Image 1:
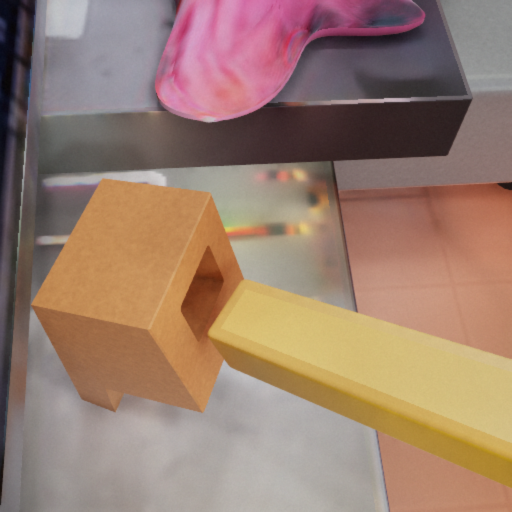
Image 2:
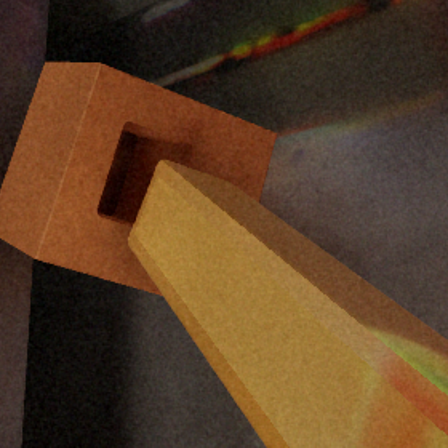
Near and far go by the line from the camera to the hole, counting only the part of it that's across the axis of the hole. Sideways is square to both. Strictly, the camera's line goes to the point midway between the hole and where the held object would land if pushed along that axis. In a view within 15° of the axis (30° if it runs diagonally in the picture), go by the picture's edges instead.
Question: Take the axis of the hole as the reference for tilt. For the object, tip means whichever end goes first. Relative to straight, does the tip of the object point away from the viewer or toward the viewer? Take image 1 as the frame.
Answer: away
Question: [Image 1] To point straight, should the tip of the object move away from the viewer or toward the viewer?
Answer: toward
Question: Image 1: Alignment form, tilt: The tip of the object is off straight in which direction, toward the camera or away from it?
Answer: The tip is off straight by 12° away from the camera.
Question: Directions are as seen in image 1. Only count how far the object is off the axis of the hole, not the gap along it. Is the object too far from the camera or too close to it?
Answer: Too far from the camera, by 2.3 mm.
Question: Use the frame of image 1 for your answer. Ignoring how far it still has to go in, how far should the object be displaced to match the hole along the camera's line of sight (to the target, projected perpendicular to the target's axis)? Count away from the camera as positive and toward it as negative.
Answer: -2.3 mm
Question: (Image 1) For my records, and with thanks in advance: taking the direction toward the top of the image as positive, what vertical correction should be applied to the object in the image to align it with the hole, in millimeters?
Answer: +7.8 mm
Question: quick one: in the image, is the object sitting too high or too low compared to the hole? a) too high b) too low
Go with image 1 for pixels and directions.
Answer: b
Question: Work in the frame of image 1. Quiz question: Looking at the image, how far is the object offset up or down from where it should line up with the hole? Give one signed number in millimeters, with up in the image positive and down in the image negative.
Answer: -7.8 mm
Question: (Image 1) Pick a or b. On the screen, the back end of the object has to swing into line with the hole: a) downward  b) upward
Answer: b
